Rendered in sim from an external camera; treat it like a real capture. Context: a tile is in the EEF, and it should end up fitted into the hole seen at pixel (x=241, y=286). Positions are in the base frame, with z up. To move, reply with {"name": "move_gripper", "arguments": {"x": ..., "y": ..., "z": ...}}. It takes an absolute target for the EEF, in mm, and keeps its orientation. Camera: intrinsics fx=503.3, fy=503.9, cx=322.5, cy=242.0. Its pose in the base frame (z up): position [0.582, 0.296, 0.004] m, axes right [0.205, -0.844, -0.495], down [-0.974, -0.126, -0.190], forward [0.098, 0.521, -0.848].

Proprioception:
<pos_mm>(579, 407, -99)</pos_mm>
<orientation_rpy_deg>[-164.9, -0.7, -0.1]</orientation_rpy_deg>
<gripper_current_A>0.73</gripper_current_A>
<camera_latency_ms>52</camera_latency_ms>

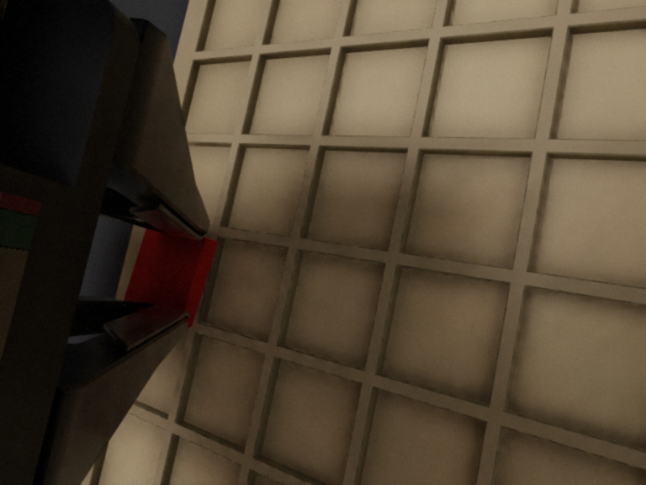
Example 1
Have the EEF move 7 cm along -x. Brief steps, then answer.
Now at (579, 407, -99)
Move by (-70, 0, 0)
x: 579 - 70 = 509
y: 407 + 0 = 407
z: -99 + 0 = -99
So: {"name": "move_gripper", "arguments": {"x": 509, "y": 407, "z": -99}}
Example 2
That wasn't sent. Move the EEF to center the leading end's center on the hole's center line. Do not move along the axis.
{"name": "move_gripper", "arguments": {"x": 579, "y": 390, "z": -99}}
